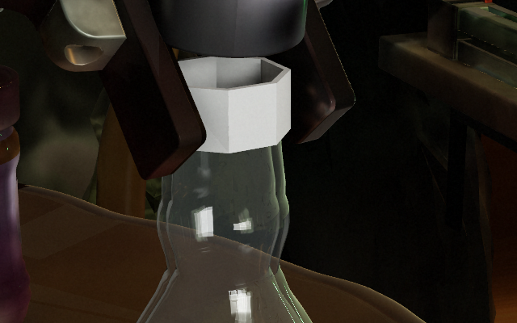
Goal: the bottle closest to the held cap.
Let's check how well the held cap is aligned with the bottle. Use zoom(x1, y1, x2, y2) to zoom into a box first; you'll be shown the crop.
zoom(80, 0, 330, 250)
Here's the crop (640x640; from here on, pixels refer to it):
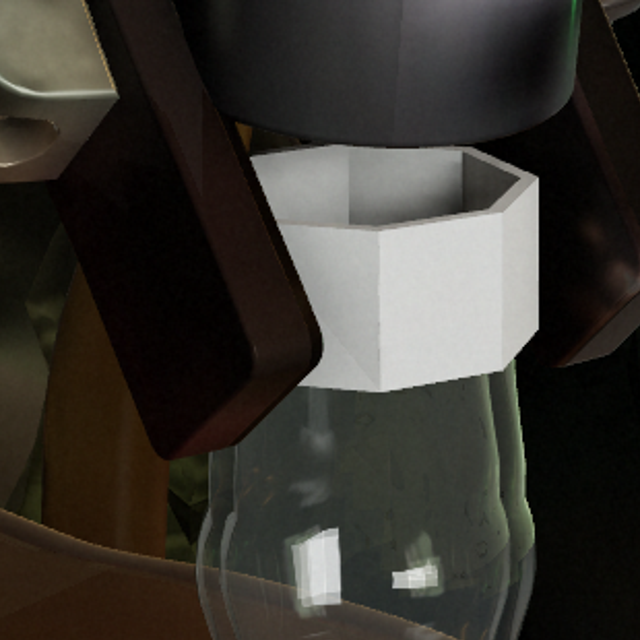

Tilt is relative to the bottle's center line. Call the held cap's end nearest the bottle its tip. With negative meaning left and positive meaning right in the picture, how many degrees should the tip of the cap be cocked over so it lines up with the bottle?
4°

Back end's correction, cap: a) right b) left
b

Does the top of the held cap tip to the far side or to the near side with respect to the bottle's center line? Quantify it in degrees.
Near side, 6°

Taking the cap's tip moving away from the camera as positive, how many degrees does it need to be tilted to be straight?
-6°

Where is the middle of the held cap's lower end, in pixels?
x=368, y=76

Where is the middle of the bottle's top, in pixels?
x=361, y=182

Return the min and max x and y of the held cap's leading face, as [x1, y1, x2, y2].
[162, 6, 573, 152]

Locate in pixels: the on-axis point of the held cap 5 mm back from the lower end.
x=372, y=19

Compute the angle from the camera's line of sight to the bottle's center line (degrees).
75°

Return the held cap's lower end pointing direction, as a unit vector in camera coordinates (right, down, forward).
[-0.07, 0.90, 0.42]

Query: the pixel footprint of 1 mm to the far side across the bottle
3.1

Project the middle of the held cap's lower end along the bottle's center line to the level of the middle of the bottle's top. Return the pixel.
x=369, y=183

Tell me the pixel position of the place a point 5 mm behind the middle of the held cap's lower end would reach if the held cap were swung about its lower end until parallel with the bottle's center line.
x=368, y=17
